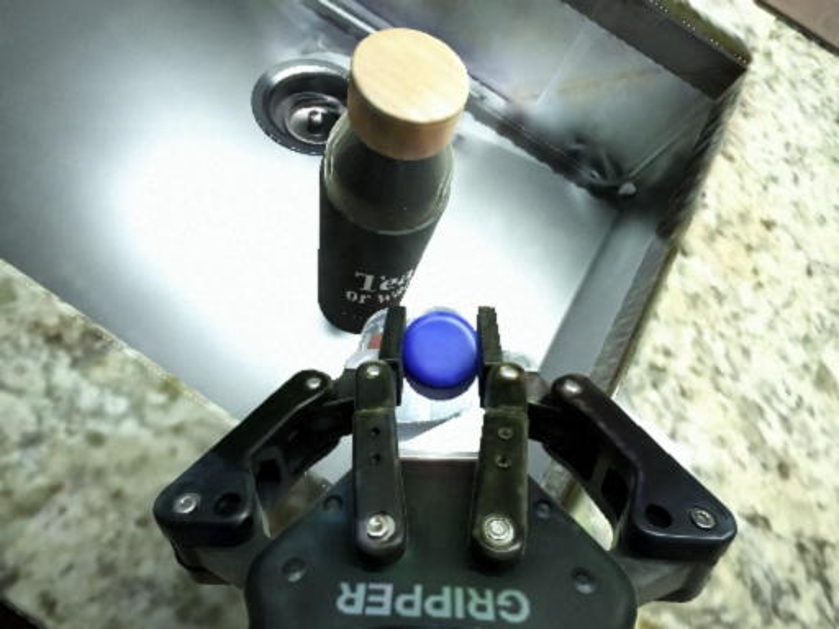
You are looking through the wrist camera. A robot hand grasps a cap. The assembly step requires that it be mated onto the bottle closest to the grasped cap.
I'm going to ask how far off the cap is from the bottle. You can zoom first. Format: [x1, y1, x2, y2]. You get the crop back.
[310, 270, 530, 490]
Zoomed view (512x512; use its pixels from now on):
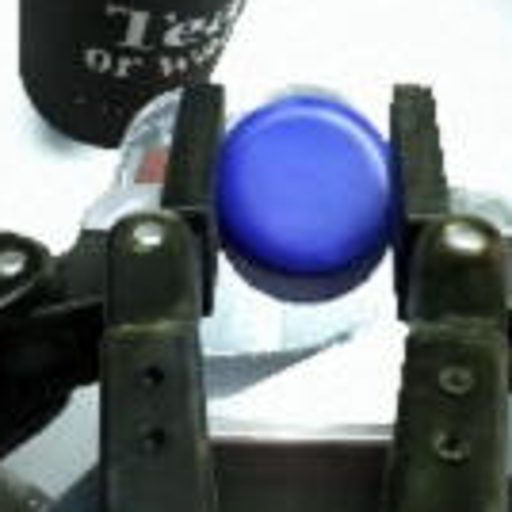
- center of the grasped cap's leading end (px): [304, 216]
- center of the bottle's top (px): [313, 145]
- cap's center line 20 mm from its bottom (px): [304, 183]
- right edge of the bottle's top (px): [379, 149]
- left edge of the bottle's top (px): [246, 140]
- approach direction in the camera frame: [-0.21, 0.34, 0.92]
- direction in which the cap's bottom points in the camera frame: [0.04, 0.36, 0.93]
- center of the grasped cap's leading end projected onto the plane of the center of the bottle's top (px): [296, 224]
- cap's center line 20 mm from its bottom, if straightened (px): [335, 186]

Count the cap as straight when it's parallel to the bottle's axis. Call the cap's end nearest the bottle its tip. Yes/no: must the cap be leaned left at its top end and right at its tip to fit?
no

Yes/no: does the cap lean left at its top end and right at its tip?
yes

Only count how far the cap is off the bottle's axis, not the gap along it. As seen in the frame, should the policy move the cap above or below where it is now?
Above

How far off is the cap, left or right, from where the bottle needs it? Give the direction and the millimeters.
3.4 mm left

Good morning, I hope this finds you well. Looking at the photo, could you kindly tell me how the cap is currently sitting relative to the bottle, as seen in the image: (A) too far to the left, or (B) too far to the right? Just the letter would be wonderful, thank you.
A
